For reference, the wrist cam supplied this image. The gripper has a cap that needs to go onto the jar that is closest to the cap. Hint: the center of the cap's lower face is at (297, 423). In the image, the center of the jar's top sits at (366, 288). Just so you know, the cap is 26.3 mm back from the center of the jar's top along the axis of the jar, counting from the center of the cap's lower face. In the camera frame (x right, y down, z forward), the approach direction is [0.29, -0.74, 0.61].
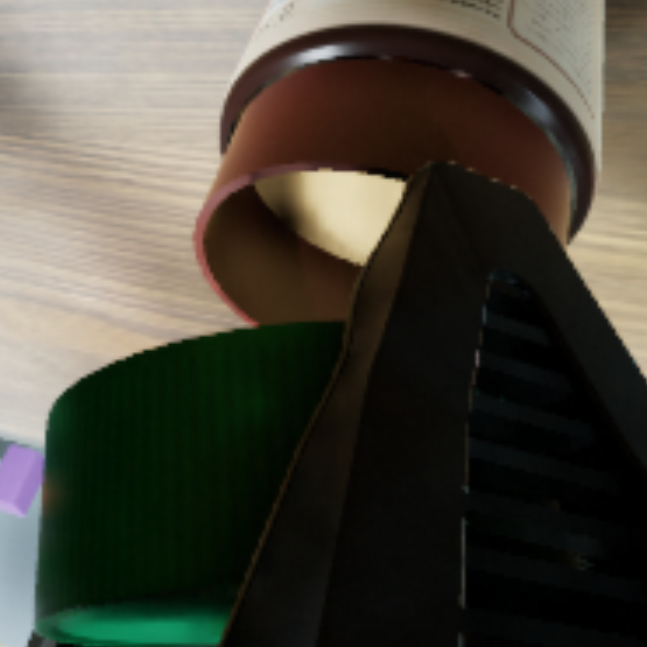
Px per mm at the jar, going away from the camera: 3.4
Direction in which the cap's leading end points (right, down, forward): [-0.06, -0.82, 0.57]
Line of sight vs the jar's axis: 57 degrees
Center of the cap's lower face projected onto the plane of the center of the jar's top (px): (340, 271)
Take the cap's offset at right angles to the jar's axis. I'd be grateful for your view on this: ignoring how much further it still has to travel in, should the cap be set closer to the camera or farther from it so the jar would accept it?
farther
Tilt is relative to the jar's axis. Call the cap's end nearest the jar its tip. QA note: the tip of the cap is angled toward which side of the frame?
Left
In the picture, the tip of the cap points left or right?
left
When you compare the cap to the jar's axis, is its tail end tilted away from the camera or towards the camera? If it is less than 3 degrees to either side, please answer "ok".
Away
